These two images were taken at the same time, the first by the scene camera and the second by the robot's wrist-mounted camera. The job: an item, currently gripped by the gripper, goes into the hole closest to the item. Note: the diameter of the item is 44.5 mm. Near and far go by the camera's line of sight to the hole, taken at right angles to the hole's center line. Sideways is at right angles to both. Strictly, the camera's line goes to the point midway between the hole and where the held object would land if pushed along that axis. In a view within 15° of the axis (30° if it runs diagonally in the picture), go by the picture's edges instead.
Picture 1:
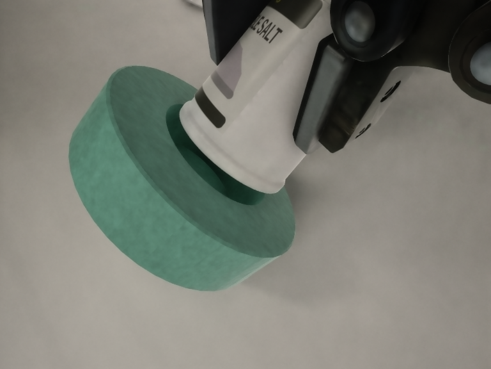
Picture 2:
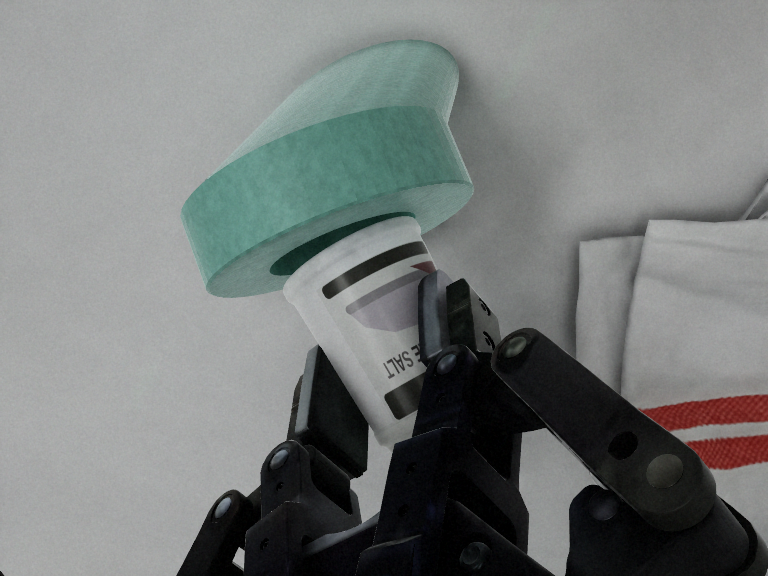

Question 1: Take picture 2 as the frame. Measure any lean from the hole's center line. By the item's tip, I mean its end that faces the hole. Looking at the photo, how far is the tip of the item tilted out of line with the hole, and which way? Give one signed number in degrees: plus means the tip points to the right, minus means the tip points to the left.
-7°
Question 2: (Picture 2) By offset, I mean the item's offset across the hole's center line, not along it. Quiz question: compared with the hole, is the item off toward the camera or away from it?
Away from it
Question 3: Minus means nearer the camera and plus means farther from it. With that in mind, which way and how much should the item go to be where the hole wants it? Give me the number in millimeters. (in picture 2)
-3.2 mm
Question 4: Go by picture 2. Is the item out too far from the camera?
Yes
